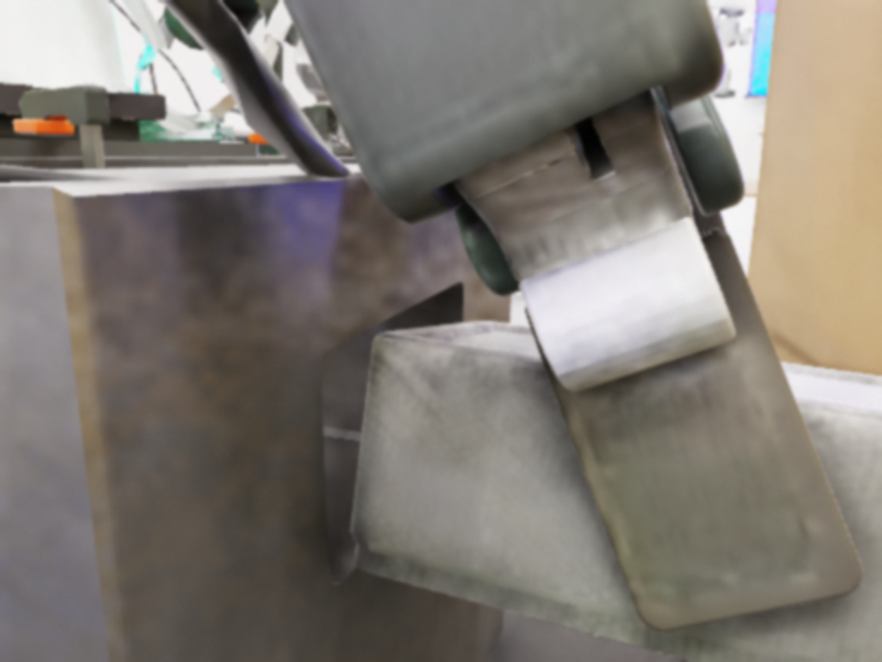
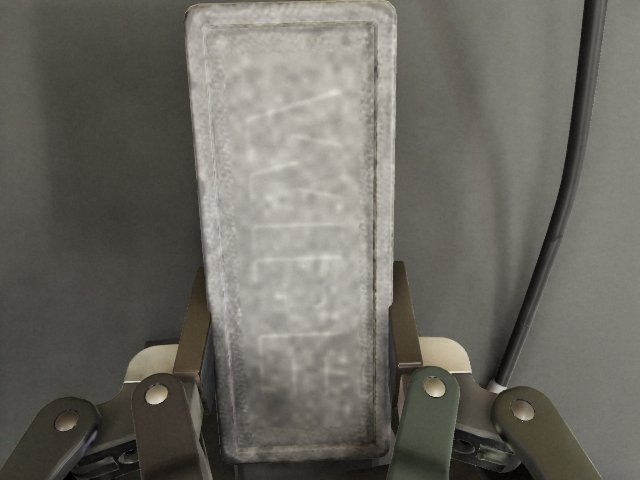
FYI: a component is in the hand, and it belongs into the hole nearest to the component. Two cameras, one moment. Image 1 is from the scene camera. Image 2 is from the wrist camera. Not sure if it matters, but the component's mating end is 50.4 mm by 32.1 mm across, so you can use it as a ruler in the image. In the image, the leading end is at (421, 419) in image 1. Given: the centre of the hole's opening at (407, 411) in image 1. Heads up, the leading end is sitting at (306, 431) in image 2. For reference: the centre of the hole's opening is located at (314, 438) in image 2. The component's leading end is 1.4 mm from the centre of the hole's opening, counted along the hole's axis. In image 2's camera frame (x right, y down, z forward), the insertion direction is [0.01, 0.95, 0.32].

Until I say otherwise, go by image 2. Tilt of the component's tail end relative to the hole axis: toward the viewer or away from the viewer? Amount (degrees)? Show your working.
If it were straight, the component would be seen about 51° from end-on
It's seen about 55° from end-on
Its tail end leans 55 - 51 = 4° away from the viewer, so its leading end points toward the viewer
So: Away, 4°
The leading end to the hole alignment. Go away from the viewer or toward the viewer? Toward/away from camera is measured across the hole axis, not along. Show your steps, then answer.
Image 2: leading end at (306, 431), hole at (314, 438)
Image 1: leading end at (421, 419), hole at (407, 411)
Let g be the gap along the axis, d the offset away from image 2's camera, and s the offset to the right in image 2
s ≈ -2.4 mm
In image 2 it looks 2.1 mm out along the axis: 0.77 g + 0.63 d + 0.01 s = 2.1
In image 1 it looks 1.0 mm across the axis (down is positive): 0.98 d + 0.2 s = 1.0
Solving: g = 1.5 mm, d = 1.5 mm
So: Toward
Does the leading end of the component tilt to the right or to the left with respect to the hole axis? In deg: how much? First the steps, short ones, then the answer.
Leading end at (306, 431)
50 mm back along its center line: (300, 286)
If it were straight, that would be at (302, 289)
The difference has a component of 2.0 px to the left
At about 3.39 px/mm, that's 2.0 / 3.39 = 0.6 mm
Its tail end leans asin(0.6 / 50) = 1° that way, so its leading end points to the right
So: Right, 1°
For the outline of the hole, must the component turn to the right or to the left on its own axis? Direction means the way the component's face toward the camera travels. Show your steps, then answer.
Across its leading end, its midline runs from (231, 434) to (381, 429)
Matched to the hole, that would run from (231, 443) to (378, 421)
So it's rolled about 11° to the left
So: Right
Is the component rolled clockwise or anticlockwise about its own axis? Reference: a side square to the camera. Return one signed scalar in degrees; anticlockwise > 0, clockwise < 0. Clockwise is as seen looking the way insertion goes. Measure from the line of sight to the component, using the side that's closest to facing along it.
-2
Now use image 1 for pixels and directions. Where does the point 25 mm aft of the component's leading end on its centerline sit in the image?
(578, 450)
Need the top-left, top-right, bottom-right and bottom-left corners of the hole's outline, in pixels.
(319, 348), (463, 280), (461, 450), (329, 596)
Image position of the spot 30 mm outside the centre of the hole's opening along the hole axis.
(602, 437)
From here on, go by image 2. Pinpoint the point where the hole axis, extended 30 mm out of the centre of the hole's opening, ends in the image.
(312, 356)
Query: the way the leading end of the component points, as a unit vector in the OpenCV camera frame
[0.03, 0.96, 0.26]
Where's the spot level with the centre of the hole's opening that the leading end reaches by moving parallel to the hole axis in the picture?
(306, 435)
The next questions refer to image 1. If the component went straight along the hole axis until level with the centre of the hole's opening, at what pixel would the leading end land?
(413, 418)
